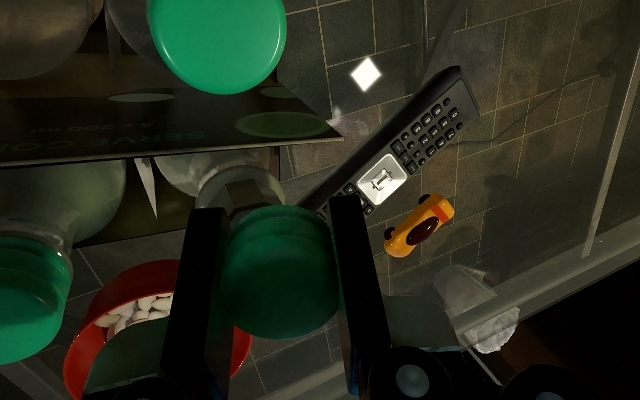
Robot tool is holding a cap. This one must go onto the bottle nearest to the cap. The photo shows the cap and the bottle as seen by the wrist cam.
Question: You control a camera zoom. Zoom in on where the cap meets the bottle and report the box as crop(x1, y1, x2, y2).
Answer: crop(190, 110, 370, 290)
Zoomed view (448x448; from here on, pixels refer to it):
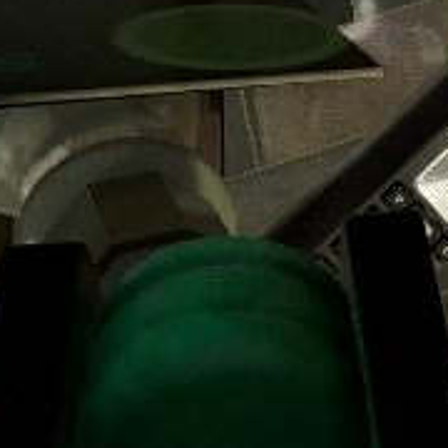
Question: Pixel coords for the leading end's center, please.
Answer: (228, 347)
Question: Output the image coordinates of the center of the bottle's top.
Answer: (162, 314)
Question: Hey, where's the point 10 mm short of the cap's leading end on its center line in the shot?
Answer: (229, 417)
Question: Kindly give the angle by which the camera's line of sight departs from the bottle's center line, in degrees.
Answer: 37.4°
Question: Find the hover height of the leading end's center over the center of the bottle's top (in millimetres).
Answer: 10.9 mm
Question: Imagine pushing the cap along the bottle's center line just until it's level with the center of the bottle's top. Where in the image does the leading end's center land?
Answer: (197, 286)
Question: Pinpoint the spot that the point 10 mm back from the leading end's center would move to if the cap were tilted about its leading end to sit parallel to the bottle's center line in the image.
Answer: (261, 413)
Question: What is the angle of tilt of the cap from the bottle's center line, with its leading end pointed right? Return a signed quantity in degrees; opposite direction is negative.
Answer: 15.0
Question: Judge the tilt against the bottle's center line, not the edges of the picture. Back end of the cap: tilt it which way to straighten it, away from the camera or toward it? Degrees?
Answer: Away from the camera, 5.5°
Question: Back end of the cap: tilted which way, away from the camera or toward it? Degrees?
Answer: Toward the camera, 5.5°
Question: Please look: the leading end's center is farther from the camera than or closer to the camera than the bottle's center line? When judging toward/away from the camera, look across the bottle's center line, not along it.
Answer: Closer
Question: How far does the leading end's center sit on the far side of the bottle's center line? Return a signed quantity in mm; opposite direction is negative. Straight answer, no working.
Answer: -1.3
